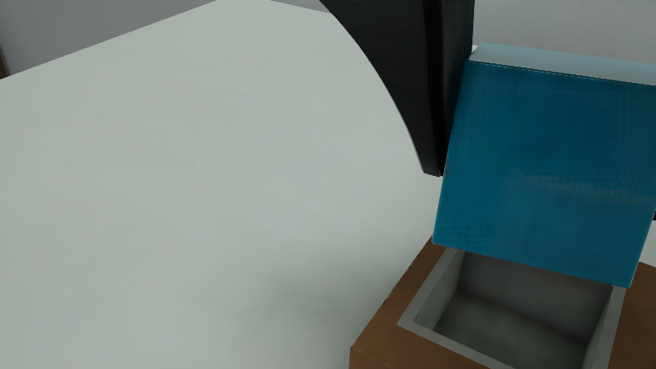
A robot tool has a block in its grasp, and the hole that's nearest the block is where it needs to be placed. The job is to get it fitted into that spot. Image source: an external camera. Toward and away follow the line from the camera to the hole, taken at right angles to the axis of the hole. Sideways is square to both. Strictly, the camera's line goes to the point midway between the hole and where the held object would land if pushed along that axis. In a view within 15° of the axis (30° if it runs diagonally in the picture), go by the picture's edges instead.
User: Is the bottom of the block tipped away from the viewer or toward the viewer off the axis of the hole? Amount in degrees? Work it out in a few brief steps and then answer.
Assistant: If it were straight, the block would be seen about 54° from end-on
It's seen about 68° from end-on
Its rear end leans 68 - 54 = 14° away from the viewer, so its bottom points toward the viewer
Final answer: Toward, 14°

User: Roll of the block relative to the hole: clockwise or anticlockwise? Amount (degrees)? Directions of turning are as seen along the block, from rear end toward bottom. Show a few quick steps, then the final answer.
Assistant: Across its bottom, its midline runs from x=443, y=211 to x=616, y=248
Matched to the hole, that would run from x=447, y=206 to x=616, y=255
So it's rolled about 12° anticlockwise
Final answer: Anticlockwise, 12°
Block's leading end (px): x=526, y=229
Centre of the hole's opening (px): x=517, y=303
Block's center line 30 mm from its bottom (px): x=557, y=104
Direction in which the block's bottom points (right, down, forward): [-0.09, 0.93, 0.36]
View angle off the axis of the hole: 47°
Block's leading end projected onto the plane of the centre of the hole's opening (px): x=506, y=297
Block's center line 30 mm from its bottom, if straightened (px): x=559, y=116
